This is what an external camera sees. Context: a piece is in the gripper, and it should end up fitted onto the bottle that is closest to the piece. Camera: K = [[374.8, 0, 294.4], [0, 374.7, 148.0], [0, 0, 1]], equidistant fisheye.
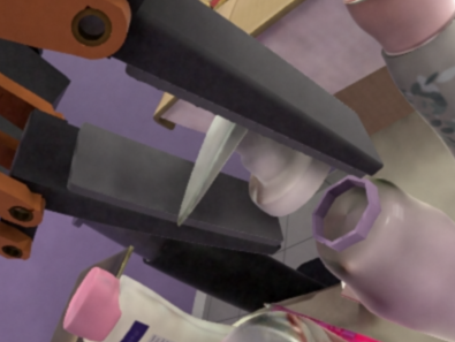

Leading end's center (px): (298, 171)
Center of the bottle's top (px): (339, 208)
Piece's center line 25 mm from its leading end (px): (231, 125)
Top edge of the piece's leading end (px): (328, 127)
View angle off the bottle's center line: 51 degrees
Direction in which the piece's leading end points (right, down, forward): [0.73, 0.52, 0.45]
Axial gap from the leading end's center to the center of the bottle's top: 2.1 cm
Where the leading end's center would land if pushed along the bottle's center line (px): (343, 204)
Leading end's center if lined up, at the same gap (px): (295, 175)
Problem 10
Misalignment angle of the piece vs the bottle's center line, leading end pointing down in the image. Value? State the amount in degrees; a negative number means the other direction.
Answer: -3
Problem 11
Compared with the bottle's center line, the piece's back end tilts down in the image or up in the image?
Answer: Down
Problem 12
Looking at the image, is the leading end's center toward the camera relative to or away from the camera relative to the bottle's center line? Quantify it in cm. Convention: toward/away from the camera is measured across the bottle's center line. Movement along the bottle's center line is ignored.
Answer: 0.0 cm
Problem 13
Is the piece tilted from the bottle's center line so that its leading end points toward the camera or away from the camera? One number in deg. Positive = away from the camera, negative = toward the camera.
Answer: -1
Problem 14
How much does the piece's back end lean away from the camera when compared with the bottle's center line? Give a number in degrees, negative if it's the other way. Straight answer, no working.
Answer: 1
